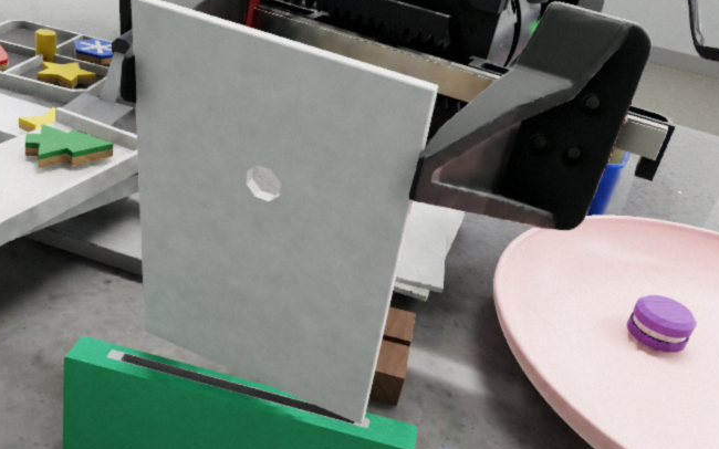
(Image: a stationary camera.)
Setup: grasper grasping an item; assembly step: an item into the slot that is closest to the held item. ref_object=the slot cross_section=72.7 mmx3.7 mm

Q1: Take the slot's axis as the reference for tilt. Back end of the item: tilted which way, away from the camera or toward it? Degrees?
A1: Toward the camera, 8°
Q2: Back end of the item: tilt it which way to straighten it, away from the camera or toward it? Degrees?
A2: Away from the camera, 8°
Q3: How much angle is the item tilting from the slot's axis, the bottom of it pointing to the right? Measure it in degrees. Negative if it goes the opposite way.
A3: 3
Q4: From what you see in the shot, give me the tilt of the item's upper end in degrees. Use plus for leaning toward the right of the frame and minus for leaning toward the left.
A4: -3°
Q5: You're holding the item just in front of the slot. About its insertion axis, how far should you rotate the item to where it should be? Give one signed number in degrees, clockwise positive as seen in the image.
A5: -12°
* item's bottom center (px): (250, 373)
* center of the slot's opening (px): (237, 388)
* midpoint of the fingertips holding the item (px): (257, 136)
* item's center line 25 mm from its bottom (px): (255, 311)
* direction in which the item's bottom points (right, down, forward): [-0.11, 0.76, 0.64]
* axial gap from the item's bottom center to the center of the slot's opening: 7 mm
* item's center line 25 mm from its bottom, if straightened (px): (262, 304)
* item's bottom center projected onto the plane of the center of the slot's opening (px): (247, 391)
